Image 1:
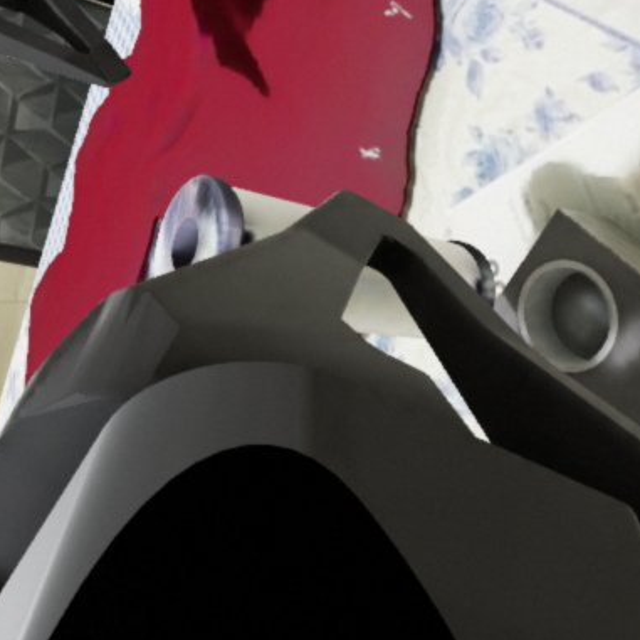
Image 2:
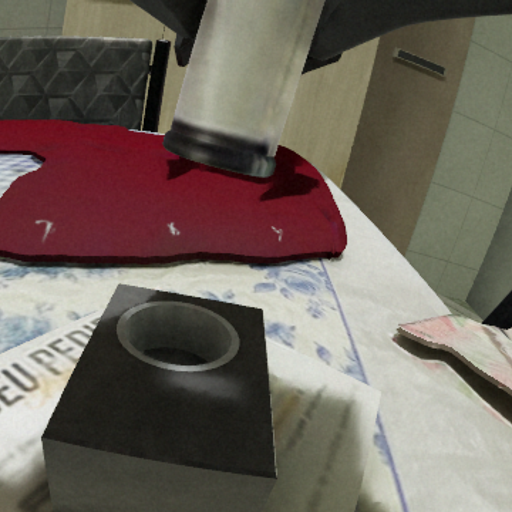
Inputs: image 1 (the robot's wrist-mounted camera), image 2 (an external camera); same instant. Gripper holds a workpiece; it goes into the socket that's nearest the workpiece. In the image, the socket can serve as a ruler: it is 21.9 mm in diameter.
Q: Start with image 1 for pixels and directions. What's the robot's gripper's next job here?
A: Tilt the workpiece's rear end 5.6° toward the bottom of the picture, pivoting on its leading end. Shift the workpiece 4.6 mm toward the bottom of the picture and 2.9 mm toward the viewer. Then guide it straight in.
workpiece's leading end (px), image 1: (454, 292)
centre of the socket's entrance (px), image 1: (564, 315)
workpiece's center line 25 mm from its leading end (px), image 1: (362, 276)
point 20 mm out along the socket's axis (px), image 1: (511, 315)
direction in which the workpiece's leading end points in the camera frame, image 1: [0.76, 0.22, 0.61]
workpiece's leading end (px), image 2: (217, 160)
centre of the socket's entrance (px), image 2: (178, 332)
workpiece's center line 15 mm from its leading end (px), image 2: (240, 82)
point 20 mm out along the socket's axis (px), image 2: (193, 240)
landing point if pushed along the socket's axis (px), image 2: (188, 320)
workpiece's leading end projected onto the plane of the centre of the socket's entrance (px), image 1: (551, 295)
